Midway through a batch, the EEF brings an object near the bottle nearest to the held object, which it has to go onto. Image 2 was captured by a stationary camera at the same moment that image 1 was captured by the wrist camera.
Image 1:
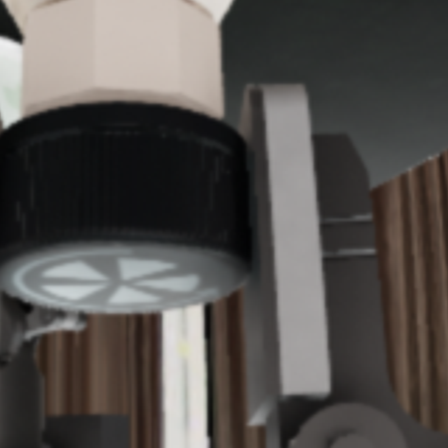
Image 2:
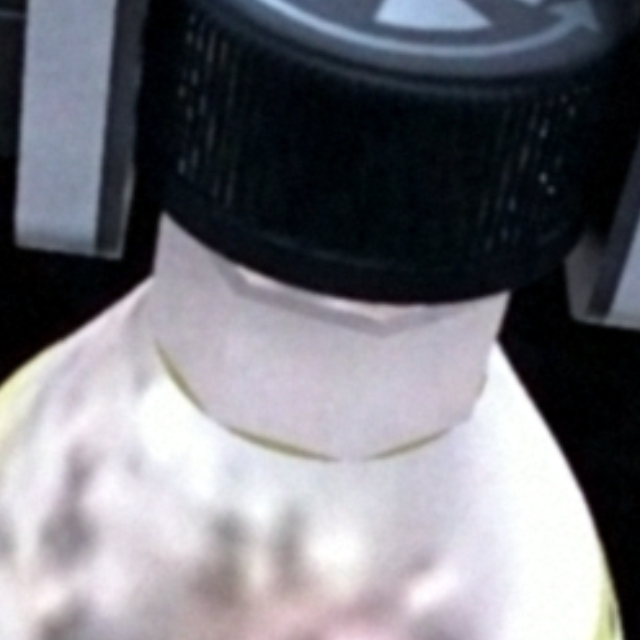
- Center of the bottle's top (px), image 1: (119, 125)
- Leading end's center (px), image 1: (119, 157)
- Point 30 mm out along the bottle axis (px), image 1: (121, 366)
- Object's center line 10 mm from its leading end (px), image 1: (119, 233)
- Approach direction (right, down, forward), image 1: [-0.01, -0.89, 0.46]
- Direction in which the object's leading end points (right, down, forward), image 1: [0.00, -0.83, 0.55]
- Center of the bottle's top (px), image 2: (352, 201)
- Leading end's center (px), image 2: (362, 158)
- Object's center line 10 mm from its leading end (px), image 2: (387, 32)
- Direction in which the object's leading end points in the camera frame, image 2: [-0.17, 0.77, 0.62]
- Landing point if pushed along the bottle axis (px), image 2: (352, 203)
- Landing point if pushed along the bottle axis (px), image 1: (119, 125)
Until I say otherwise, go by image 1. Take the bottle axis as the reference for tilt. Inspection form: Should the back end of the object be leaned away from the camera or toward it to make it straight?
The back end should be leaned 6.1° away from the camera.
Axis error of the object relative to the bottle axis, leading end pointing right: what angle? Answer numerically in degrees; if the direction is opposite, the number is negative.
0.5
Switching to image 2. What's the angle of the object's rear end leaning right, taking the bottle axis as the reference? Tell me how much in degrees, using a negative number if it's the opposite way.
-1.0
